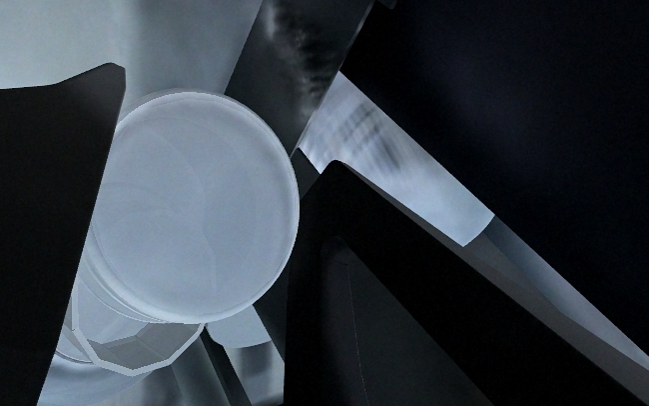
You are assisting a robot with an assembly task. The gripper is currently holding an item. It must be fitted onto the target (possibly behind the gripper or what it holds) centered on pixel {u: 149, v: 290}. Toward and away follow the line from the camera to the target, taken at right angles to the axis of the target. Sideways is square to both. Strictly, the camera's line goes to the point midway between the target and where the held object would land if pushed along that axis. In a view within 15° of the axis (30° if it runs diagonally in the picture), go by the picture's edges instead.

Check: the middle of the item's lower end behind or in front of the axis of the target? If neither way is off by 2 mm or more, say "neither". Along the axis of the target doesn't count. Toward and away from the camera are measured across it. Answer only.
in front
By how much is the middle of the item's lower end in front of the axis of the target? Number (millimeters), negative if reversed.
11.0
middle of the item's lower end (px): (171, 209)
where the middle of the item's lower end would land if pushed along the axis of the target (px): (139, 201)
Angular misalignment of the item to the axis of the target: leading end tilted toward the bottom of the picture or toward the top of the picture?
down
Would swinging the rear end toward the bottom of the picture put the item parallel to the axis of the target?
yes
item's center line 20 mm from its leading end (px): (206, 200)
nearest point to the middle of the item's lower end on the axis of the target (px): (182, 307)
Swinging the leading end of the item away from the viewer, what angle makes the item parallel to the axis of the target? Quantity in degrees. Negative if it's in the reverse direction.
-15
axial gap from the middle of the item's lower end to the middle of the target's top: 14.5 mm
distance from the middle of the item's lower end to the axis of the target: 20.1 mm
